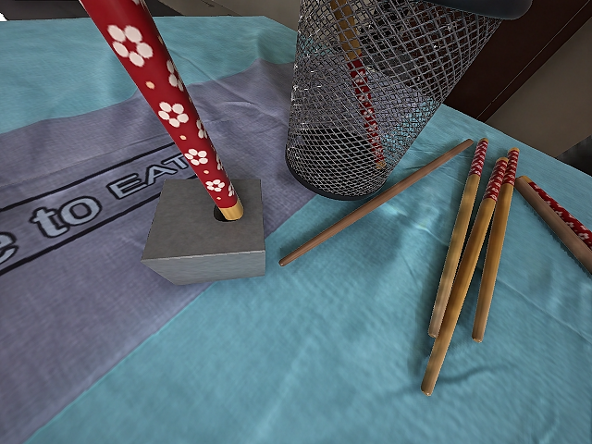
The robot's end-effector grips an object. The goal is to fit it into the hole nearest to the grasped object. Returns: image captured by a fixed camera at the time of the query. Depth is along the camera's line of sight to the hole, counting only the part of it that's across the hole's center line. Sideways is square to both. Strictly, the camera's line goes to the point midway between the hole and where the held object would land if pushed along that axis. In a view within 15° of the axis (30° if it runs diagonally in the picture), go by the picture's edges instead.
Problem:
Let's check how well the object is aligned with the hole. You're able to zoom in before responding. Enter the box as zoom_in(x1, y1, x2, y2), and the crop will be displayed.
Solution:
zoom_in(190, 150, 290, 250)
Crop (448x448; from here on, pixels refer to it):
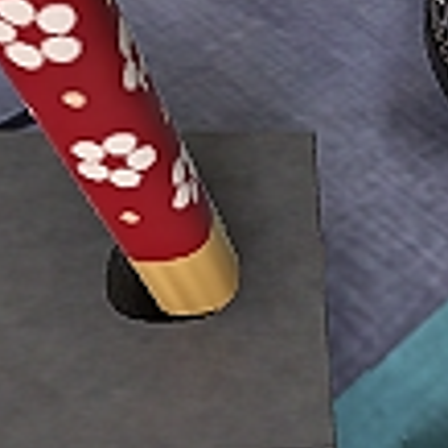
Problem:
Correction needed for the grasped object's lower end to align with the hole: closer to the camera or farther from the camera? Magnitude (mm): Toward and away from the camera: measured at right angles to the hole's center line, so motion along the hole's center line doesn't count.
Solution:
3.5 mm farther
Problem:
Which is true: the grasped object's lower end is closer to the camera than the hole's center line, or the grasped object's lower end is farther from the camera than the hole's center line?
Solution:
Closer
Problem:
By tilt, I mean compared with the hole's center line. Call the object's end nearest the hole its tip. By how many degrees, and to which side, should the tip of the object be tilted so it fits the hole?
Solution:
10.6° to the left
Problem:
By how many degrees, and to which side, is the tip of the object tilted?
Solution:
10.6° to the right
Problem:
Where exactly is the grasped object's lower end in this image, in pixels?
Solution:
(201, 286)
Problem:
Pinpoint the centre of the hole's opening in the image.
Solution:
(171, 270)
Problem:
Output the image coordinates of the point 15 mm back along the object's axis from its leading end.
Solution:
(140, 176)
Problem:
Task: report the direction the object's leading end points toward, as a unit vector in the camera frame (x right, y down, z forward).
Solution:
[0.04, 0.52, 0.85]
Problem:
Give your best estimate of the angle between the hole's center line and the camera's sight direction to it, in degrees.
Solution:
37.2
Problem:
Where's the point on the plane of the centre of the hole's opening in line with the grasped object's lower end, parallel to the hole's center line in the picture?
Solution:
(203, 294)
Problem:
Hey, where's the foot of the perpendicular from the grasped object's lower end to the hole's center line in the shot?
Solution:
(169, 261)
